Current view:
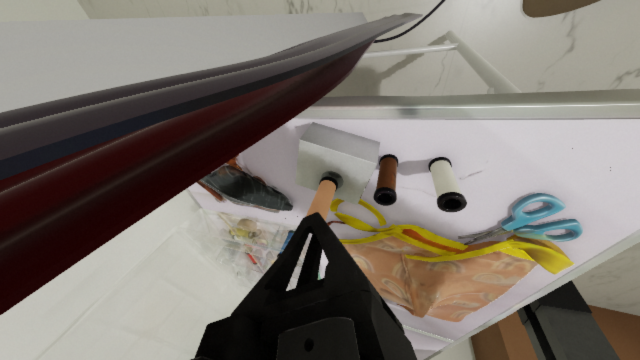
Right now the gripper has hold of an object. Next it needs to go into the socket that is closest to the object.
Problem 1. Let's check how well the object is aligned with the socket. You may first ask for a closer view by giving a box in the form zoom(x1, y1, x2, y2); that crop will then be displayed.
zoom(270, 140, 370, 240)
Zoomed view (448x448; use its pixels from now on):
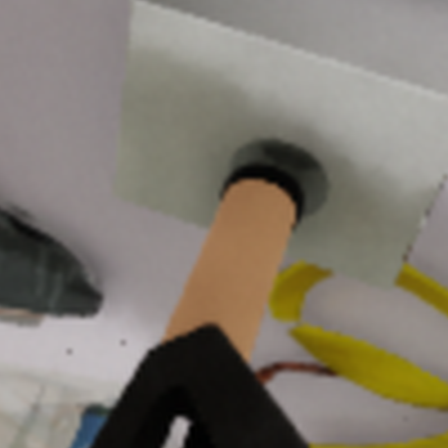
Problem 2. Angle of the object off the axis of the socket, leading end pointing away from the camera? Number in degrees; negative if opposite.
0
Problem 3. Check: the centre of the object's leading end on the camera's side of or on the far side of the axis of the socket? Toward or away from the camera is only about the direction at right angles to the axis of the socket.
Far side
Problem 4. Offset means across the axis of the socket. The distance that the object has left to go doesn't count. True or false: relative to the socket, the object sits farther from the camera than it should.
True
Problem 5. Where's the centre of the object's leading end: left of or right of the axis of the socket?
Left
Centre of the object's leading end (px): (265, 193)
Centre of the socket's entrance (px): (277, 181)
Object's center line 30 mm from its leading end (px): (227, 292)
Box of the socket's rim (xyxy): [227, 139, 329, 219]
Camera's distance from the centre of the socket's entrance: 18.4 cm
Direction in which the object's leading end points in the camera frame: [0.28, -0.64, 0.71]
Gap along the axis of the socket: 0.4 mm
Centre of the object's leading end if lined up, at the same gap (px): (277, 182)
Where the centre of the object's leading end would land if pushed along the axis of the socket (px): (265, 192)
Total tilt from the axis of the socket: 1°
